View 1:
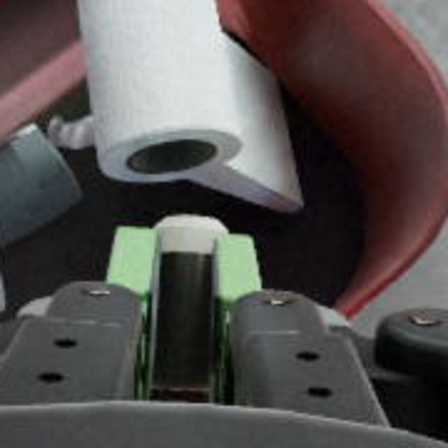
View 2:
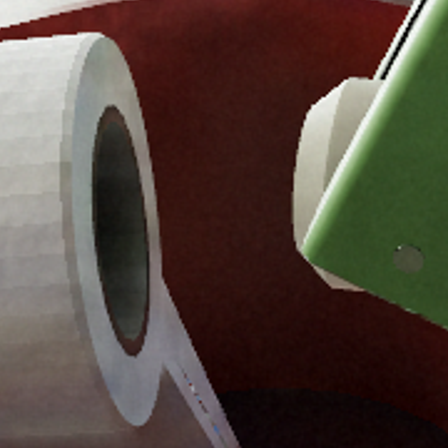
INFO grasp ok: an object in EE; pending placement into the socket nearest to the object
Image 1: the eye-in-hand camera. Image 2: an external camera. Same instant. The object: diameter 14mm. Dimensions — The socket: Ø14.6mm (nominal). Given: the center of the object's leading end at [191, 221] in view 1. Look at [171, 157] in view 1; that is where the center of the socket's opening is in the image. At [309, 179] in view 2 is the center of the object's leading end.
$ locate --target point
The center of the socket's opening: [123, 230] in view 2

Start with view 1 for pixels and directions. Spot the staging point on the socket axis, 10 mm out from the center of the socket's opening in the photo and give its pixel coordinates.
[179, 209]
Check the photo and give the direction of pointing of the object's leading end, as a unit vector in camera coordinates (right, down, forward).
[0.07, -0.94, 0.33]
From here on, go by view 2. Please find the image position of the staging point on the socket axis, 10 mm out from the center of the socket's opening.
[267, 218]
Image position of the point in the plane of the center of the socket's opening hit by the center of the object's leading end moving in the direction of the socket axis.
[121, 195]
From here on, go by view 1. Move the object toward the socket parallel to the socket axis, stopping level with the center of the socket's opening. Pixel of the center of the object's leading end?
[180, 152]
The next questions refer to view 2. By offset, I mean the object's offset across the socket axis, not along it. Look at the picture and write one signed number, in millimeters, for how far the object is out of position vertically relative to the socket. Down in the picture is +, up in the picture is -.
-2.4 mm
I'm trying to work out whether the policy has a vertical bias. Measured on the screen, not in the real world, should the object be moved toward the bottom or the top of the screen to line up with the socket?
Bottom
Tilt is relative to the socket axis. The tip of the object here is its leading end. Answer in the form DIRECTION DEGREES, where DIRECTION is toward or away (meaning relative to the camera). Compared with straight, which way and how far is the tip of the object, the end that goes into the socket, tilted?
away 8
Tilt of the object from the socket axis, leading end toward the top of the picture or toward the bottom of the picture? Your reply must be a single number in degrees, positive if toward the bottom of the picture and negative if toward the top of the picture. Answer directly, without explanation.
-11
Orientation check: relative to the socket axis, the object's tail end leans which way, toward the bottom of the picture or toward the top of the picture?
Down
